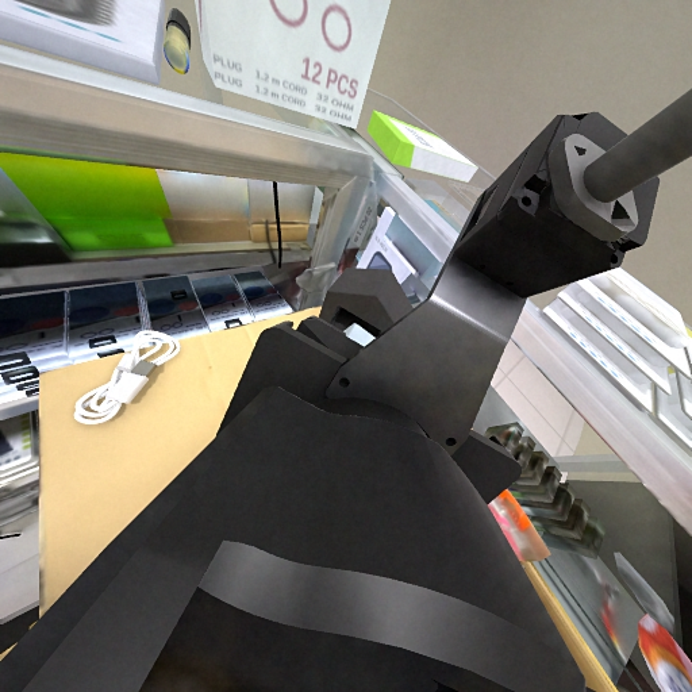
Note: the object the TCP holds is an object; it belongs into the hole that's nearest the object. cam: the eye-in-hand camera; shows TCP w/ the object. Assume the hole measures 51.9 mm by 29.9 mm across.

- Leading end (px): (368, 339)
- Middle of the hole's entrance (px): (356, 328)
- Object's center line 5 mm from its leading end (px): (366, 343)
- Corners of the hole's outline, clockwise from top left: (337, 304), (386, 333), (372, 349), (329, 324)
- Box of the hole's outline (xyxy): [329, 304, 386, 349]
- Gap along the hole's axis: 5 mm
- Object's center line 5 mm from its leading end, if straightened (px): (366, 343)
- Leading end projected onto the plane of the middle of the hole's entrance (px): (369, 336)
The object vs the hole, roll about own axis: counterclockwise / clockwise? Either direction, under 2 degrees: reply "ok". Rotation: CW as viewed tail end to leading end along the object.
Clockwise
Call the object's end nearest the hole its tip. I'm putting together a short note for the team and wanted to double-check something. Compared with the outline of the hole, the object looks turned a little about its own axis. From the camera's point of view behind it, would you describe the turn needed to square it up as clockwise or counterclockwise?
Counterclockwise
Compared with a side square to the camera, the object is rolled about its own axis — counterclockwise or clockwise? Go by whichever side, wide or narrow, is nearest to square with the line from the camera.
Clockwise
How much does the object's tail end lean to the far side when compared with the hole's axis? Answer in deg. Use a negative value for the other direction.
+10.0
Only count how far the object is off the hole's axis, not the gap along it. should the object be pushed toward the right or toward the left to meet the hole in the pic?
toward the left
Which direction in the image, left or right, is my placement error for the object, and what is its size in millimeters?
Right, 15 mm
